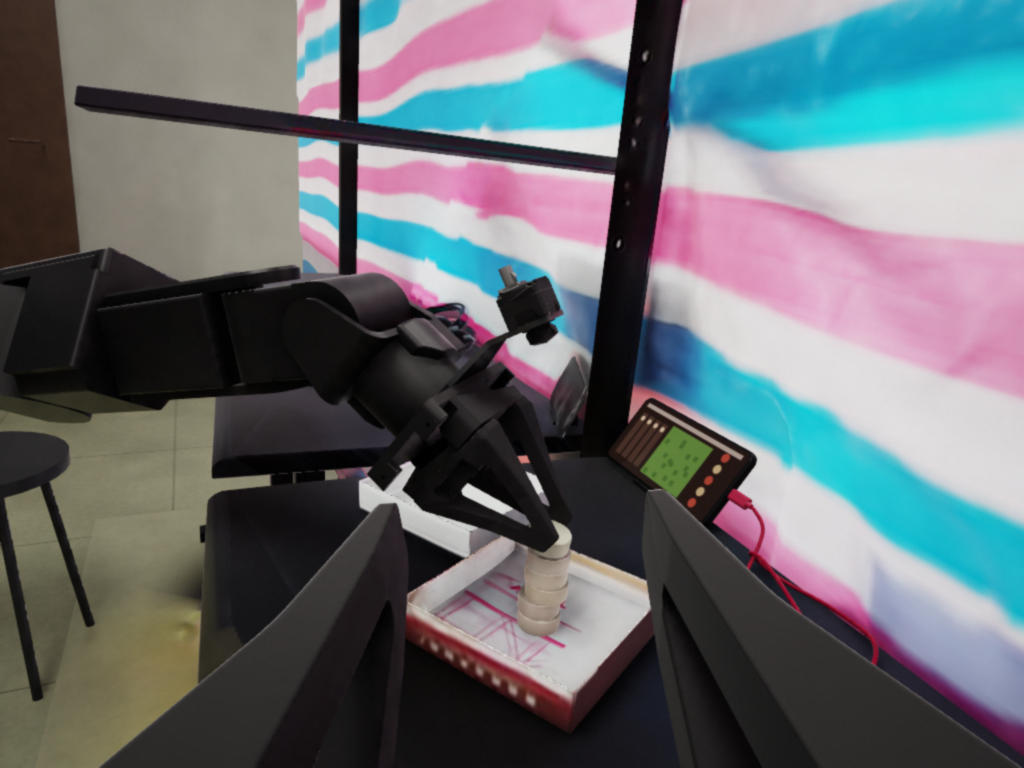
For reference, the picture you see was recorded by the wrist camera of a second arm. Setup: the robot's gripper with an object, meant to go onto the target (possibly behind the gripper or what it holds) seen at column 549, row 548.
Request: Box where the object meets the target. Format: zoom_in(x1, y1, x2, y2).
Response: zoom_in(490, 490, 600, 600)
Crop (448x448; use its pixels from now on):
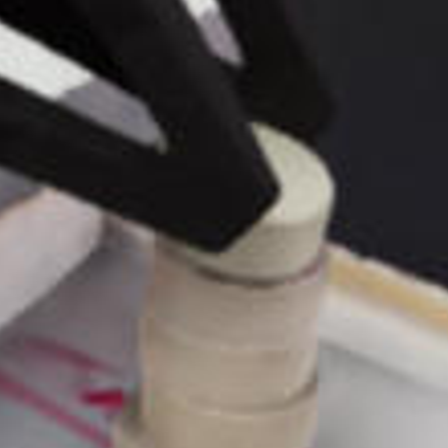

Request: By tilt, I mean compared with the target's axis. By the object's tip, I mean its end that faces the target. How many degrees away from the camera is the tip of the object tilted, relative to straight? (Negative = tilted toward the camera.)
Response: 2.8°

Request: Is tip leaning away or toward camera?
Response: away

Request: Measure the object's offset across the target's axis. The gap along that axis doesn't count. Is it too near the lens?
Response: Yes

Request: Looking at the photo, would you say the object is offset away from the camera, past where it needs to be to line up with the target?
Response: No

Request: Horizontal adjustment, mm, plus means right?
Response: 2.0 mm

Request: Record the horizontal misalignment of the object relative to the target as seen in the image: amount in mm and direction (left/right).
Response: 2.0 mm left

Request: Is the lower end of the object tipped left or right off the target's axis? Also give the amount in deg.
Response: 9.2° left

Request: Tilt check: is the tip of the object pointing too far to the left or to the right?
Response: left
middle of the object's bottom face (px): [229, 226]
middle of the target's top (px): [242, 240]
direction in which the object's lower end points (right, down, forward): [-0.23, 0.91, 0.33]
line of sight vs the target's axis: 60.3°
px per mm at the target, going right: 6.7

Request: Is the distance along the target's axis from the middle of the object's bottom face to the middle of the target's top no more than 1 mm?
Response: no
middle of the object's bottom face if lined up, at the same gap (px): [245, 204]
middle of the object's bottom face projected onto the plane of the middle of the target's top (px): [225, 262]
